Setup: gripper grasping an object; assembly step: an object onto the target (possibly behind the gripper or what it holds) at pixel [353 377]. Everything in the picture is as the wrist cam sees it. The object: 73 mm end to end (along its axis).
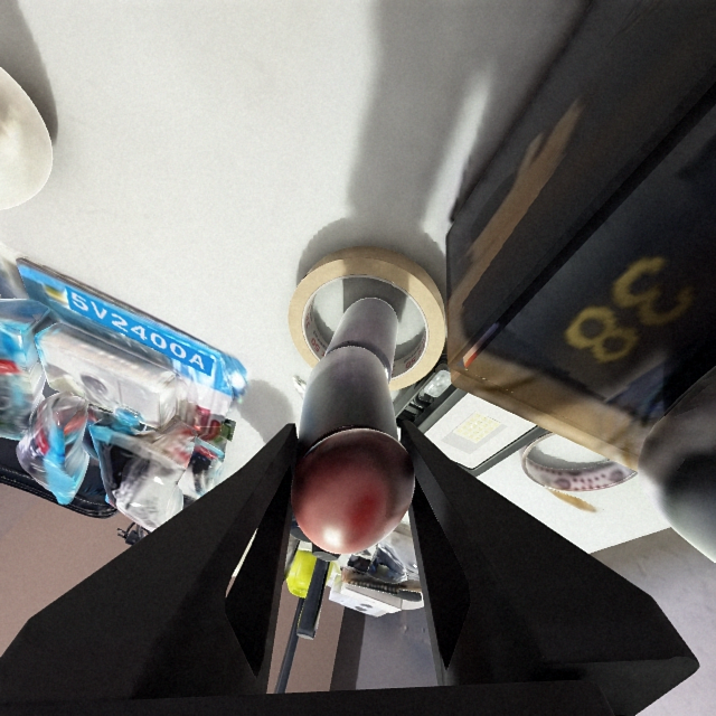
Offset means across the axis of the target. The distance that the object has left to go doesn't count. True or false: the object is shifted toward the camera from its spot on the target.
True

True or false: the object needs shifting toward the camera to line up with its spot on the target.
False

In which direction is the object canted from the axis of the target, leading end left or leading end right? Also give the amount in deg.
left, 9°

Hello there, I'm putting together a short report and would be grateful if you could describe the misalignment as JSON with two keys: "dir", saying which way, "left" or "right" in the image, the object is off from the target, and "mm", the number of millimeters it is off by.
{"dir": "left", "mm": 1.7}

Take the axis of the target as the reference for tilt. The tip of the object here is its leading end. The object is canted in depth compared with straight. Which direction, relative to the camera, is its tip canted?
Away from the camera

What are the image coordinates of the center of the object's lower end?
(345, 392)

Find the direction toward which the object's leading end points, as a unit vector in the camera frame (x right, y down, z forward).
[-0.05, -0.37, 0.93]

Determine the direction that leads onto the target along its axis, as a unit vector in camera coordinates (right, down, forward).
[0.19, -0.61, 0.77]

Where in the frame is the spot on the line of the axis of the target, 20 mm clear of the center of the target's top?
(345, 403)

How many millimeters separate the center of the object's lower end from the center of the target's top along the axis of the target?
17.4 mm

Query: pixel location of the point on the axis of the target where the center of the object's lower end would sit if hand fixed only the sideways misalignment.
(347, 400)

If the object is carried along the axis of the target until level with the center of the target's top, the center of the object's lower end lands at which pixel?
(352, 369)
